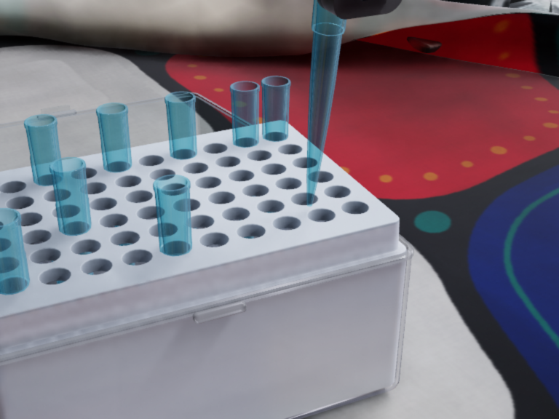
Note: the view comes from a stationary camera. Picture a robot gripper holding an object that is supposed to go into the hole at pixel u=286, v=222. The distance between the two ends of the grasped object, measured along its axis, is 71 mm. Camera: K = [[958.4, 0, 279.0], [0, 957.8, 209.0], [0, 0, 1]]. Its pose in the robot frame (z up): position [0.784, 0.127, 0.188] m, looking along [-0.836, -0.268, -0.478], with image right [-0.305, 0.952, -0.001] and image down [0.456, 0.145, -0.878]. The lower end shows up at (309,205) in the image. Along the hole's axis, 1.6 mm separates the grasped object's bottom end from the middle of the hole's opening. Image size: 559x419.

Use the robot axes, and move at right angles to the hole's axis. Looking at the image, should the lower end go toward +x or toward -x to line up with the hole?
+x
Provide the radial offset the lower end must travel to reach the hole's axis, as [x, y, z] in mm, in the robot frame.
[8.8, -3.9, 0.0]
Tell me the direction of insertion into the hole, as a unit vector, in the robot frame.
[0.00, 0.00, -1.00]
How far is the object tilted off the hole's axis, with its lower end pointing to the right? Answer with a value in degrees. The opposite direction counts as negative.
-4
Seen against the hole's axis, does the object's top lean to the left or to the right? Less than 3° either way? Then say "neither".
right
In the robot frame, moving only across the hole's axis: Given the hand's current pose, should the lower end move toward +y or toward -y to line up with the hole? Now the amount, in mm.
-y, 3.9 mm
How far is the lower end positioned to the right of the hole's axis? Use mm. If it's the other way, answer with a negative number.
6.3
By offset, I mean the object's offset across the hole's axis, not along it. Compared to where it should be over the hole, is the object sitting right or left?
right
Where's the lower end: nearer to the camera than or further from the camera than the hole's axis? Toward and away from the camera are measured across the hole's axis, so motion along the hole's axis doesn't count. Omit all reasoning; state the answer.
further
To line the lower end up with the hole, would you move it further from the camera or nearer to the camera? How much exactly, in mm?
nearer, 7.3 mm
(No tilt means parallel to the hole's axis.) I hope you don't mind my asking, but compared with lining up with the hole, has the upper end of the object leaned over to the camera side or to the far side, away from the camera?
Camera side
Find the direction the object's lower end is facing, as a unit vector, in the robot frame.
[-0.06, -0.09, -0.99]
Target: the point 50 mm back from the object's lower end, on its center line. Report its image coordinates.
(327,36)
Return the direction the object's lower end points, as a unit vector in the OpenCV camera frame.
[-0.07, 0.83, 0.55]
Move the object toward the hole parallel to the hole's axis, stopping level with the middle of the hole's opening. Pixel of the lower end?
(309,210)
